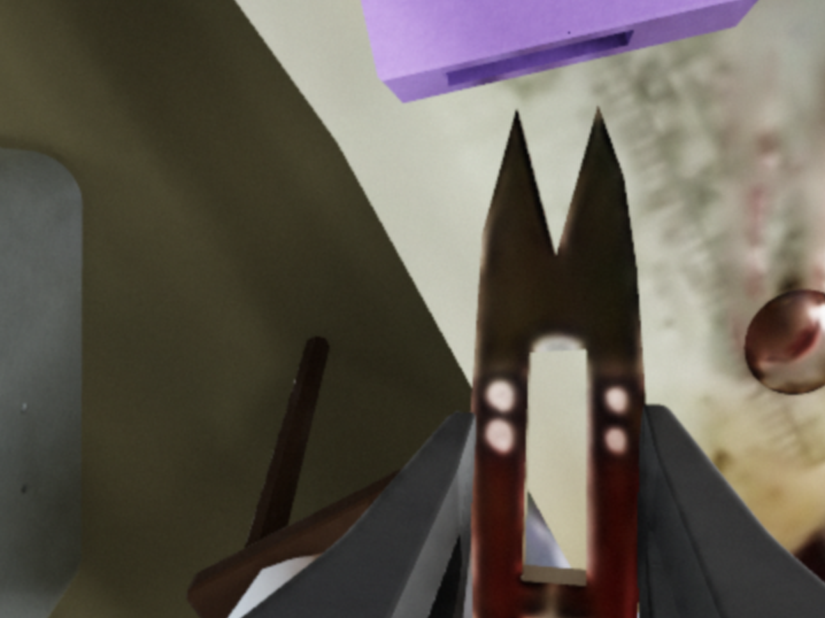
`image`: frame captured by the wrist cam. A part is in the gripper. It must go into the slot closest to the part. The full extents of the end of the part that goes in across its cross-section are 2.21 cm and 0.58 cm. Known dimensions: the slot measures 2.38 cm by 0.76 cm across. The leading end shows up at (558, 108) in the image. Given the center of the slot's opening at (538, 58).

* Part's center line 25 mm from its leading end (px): (557, 289)
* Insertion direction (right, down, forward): [-0.23, -0.97, 0.09]
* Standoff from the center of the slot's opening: 4.7 mm
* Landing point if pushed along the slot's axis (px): (551, 76)

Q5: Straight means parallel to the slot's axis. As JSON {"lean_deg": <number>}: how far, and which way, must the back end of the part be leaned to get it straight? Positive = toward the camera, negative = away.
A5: {"lean_deg": -2}

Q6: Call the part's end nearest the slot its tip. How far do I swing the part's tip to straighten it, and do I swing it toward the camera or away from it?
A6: 2°, toward the camera

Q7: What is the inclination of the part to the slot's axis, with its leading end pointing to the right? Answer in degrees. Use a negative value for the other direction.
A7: 14

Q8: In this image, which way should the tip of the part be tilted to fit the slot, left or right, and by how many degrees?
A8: Left, 14 degrees

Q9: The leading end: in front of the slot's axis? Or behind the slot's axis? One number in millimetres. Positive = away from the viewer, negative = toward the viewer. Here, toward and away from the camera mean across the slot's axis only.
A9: 12.1

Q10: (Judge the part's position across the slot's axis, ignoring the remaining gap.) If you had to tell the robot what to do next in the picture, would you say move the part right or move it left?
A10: I'd say move it left.

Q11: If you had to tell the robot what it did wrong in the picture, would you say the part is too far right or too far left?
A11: I'd say it's too far right.

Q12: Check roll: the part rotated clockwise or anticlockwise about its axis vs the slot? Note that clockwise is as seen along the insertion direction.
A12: Anticlockwise
